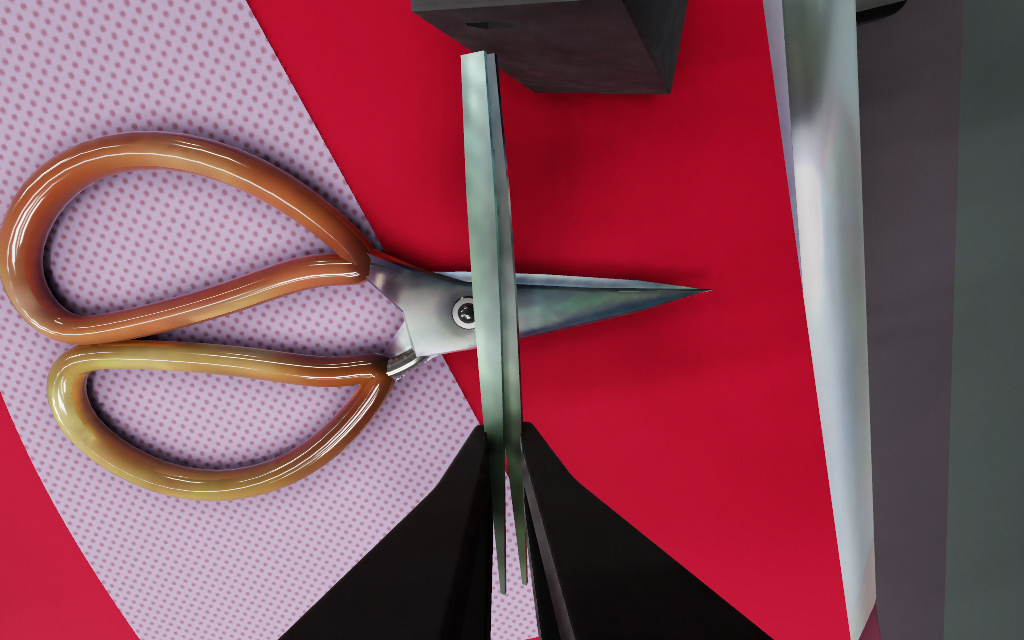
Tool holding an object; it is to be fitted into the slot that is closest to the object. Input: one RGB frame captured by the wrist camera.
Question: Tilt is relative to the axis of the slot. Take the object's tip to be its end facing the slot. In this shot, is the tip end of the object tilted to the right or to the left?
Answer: It's tilted to the left.

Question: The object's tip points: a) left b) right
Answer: a

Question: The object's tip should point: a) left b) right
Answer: b

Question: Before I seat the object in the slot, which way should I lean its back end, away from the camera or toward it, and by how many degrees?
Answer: Away from the camera, by 1.9 degrees.

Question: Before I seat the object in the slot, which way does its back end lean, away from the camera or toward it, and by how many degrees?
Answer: Toward the camera, by 1.9 degrees.

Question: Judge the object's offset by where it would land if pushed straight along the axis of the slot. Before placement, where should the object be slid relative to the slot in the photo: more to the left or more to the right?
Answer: It should be slid more to the right.

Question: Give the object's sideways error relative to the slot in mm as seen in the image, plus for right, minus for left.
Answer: -2 mm

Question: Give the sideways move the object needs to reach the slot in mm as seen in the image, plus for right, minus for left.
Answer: +2 mm
